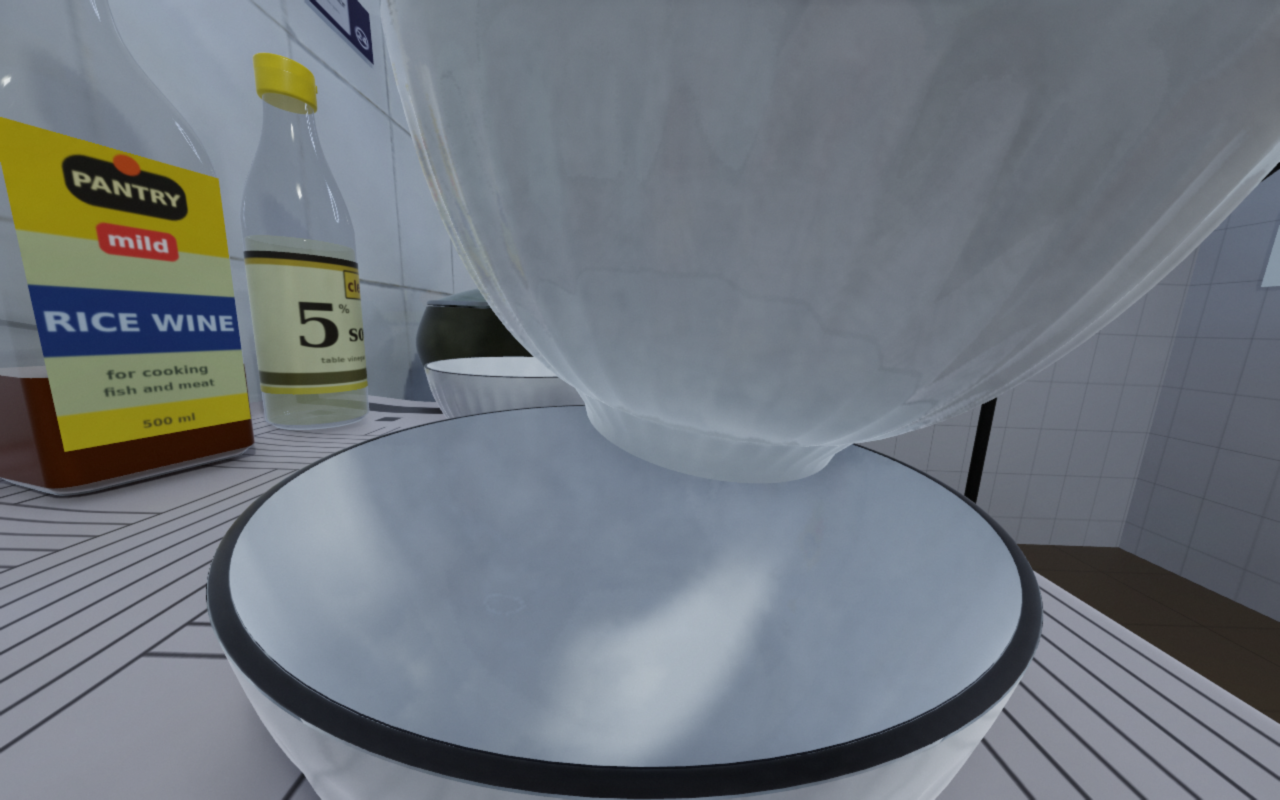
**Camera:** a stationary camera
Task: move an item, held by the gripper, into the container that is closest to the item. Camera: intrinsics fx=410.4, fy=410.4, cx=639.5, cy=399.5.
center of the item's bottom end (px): [705, 416]
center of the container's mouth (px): [633, 462]
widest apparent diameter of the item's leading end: 252 px
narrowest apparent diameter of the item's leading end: 97 px
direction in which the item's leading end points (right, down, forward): [-0.12, 0.92, 0.36]
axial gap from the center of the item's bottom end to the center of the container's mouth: 7 mm
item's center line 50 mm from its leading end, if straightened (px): [722, 179]
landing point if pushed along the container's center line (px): [703, 444]
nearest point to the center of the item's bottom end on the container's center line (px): [635, 429]
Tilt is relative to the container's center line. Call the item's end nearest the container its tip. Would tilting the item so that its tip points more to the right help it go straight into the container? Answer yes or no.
yes
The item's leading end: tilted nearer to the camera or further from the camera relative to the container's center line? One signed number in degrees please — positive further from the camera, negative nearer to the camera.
+10.4
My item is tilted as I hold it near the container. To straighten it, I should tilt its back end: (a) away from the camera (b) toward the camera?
a
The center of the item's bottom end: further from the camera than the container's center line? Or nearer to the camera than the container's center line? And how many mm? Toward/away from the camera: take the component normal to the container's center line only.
further, 16 mm
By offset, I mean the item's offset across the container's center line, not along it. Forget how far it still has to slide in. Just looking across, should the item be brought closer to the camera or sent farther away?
closer
